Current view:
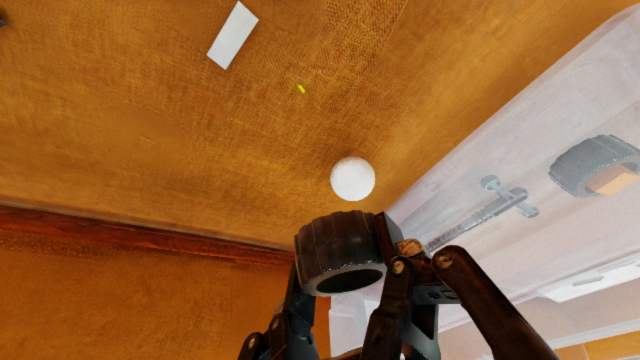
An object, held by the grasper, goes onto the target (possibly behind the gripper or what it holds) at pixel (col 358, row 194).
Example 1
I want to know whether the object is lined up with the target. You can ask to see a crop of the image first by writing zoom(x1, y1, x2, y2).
zoom(260, 170, 420, 330)
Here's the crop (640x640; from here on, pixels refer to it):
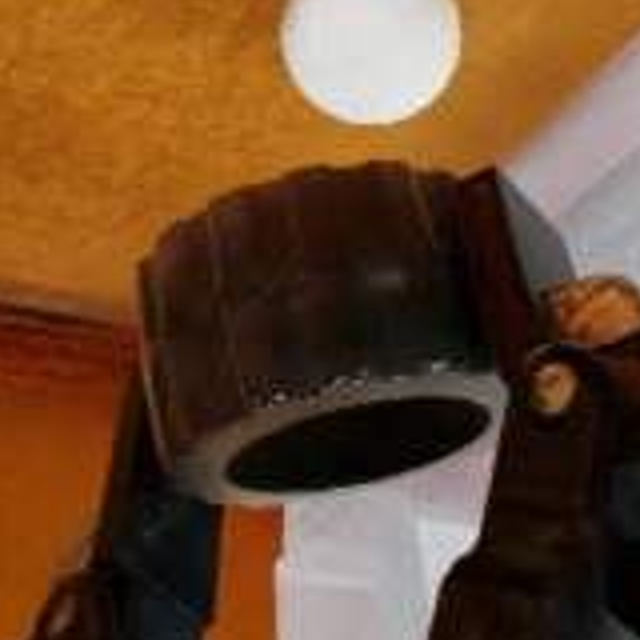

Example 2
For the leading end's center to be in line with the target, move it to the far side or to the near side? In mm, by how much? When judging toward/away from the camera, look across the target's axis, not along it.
near side, 0.3 mm

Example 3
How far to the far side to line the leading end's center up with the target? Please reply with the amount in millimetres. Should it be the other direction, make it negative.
-0.3

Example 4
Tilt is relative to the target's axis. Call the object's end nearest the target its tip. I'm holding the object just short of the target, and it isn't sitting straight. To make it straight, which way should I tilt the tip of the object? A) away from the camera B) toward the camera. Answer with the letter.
A

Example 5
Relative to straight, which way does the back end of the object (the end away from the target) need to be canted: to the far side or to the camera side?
Camera side
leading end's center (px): x=313, y=257
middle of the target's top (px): x=392, y=96
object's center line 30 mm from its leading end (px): x=355, y=438
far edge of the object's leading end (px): x=342, y=322
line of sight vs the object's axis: 64°
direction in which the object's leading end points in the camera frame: [-0.16, -0.75, 0.64]
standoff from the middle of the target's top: 29.8 mm
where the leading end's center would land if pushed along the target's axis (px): x=282, y=130
